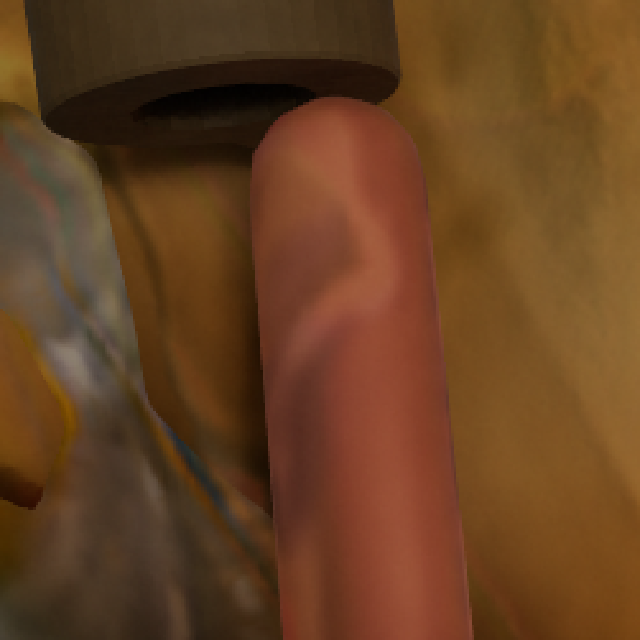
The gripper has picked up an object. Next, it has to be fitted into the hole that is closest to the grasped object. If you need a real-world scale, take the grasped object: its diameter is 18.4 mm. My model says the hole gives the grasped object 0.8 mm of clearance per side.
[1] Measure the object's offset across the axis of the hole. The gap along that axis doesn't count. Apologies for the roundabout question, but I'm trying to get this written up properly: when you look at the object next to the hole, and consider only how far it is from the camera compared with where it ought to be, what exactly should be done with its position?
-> Move it farther from the camera

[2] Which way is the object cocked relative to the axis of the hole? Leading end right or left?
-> right

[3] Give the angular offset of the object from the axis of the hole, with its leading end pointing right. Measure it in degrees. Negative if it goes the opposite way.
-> 2

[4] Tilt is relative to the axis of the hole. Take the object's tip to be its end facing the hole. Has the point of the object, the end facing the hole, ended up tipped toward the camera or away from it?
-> Away from it

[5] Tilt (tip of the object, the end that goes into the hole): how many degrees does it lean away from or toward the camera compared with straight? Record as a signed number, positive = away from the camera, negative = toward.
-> 16°
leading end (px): (329, 105)
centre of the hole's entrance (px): (223, 107)
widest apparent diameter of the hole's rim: 185 px
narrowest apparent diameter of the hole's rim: 41 px
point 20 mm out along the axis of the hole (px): (247, 292)
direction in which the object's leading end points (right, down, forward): [-0.08, -0.98, 0.17]
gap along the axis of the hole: 2 mm
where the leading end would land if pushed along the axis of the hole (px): (327, 87)
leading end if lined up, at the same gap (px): (225, 124)
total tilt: 16°
